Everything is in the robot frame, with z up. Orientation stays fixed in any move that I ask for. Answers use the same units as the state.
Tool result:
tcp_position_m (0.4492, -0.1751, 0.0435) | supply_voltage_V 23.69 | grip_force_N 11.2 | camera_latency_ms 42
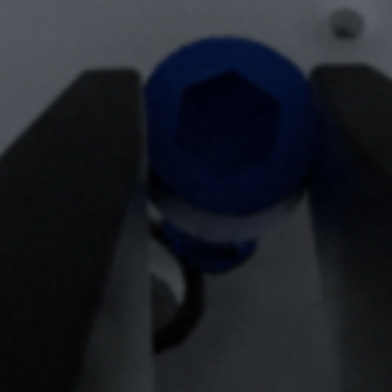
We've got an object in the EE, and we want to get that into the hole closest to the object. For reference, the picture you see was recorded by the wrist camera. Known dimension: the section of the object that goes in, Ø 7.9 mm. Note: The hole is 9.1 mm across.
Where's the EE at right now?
(0.4492, -0.1751, 0.0435)
